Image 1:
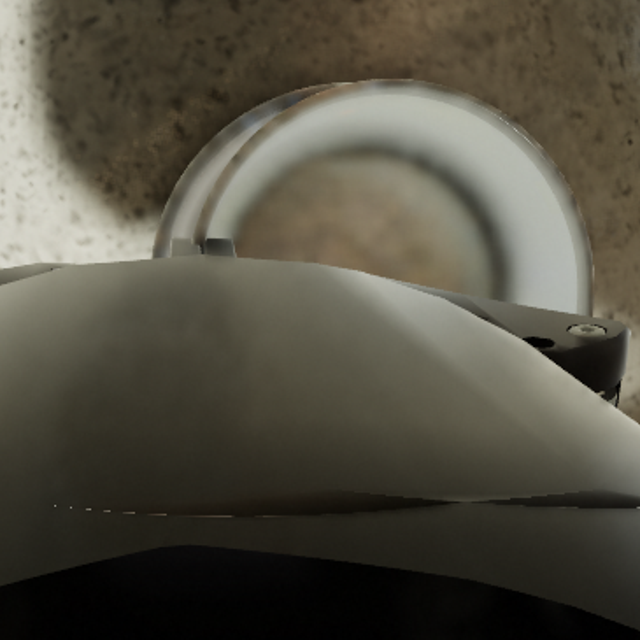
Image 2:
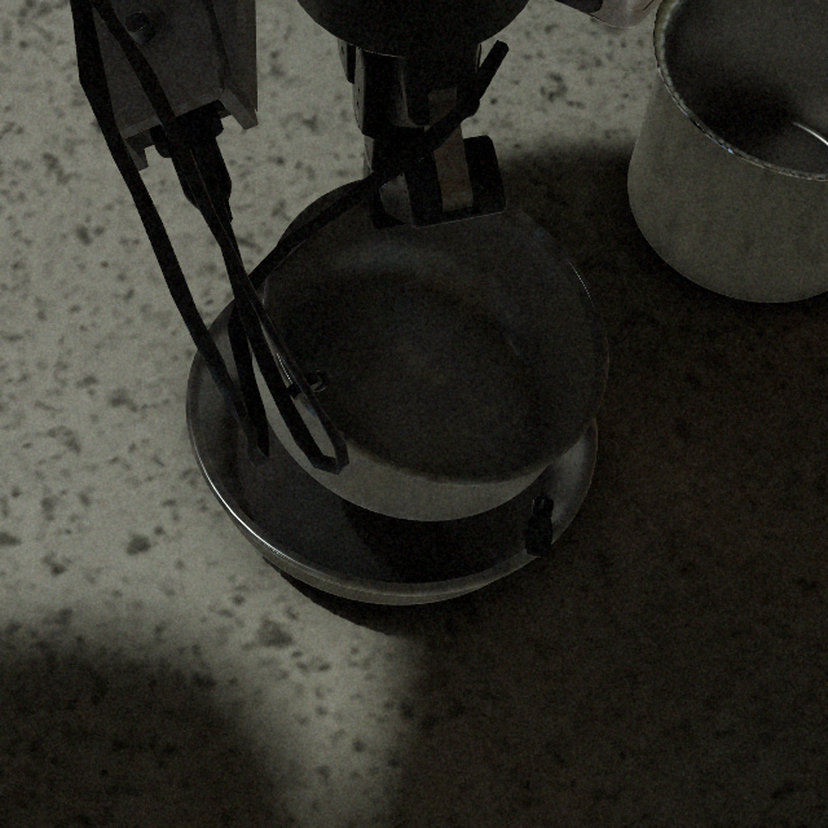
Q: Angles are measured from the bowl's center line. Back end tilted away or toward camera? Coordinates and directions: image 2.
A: toward
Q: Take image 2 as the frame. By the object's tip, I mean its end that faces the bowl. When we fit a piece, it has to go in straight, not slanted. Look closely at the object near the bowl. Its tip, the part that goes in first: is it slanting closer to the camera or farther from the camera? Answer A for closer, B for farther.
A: B
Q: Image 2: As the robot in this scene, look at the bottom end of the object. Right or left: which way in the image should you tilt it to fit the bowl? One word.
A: right
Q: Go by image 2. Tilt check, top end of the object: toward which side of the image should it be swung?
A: Left
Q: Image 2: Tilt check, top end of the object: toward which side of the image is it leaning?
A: Right
